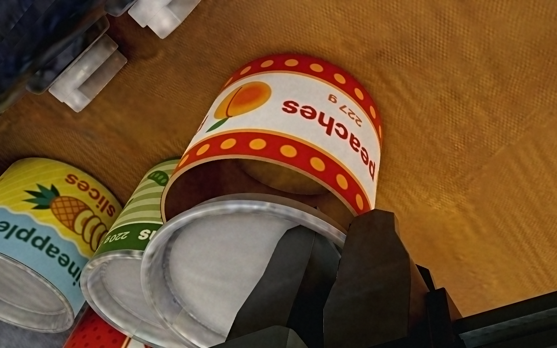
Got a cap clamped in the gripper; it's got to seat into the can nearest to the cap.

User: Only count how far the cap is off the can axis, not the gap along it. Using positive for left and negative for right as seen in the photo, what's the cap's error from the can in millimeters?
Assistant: -4.5 mm

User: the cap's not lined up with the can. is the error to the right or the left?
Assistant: to the right

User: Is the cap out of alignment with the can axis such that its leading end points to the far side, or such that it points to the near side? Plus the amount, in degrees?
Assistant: Far side, 10°

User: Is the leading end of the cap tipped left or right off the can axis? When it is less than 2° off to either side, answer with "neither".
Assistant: Left

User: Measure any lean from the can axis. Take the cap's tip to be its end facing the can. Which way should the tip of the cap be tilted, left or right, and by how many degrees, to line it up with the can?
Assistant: Right, 3 degrees
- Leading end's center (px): [264, 277]
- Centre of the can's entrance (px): [261, 236]
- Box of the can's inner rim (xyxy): [165, 157, 364, 295]
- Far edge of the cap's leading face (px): [243, 338]
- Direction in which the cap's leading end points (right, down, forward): [0.15, -0.56, 0.82]
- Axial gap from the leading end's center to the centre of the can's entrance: 14.0 mm
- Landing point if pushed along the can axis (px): [275, 239]
